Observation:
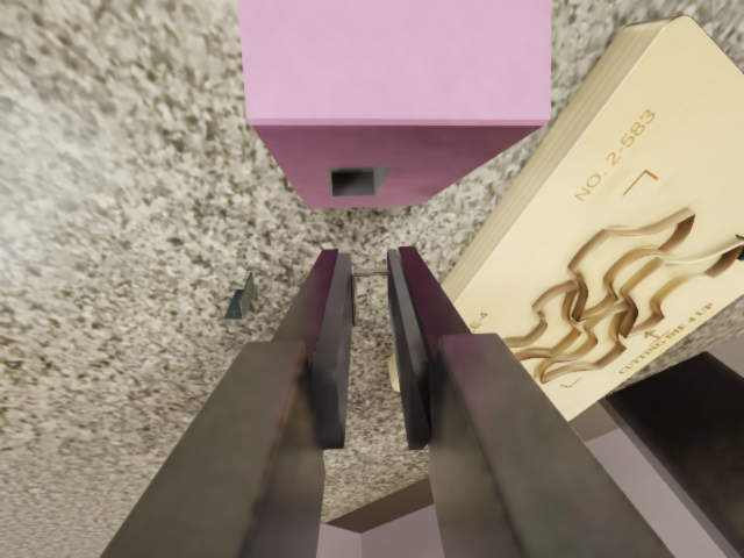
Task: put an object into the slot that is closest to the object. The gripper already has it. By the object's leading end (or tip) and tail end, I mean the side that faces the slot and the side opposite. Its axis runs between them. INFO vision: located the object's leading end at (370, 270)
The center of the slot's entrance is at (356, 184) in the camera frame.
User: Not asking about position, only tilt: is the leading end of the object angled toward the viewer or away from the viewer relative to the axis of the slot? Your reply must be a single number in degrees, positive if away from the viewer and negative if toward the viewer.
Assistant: 0
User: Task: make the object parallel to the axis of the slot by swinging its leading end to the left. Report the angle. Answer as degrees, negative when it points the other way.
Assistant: 0
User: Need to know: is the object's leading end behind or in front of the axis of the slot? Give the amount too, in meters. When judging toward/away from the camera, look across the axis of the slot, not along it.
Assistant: 0.003 m in front
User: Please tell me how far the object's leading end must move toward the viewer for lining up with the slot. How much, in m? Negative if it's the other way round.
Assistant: -0.003
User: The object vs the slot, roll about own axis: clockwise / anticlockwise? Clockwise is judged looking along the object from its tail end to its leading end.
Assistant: anticlockwise
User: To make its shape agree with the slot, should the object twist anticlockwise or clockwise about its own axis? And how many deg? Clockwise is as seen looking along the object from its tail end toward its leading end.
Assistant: 4° clockwise
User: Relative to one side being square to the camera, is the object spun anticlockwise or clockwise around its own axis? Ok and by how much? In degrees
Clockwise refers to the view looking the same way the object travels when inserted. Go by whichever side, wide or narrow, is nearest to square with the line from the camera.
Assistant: 1° clockwise
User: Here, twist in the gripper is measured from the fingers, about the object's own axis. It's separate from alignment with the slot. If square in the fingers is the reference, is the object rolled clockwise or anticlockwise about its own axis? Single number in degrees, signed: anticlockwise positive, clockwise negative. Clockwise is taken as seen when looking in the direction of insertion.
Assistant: -1
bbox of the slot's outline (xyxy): [329, 168, 389, 196]
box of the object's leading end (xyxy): [350, 267, 392, 273]
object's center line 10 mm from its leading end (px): (371, 307)
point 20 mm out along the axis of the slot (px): (360, 260)
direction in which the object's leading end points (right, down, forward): [-0.04, -1.00, -0.08]
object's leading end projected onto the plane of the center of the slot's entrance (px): (366, 181)
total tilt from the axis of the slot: 0°
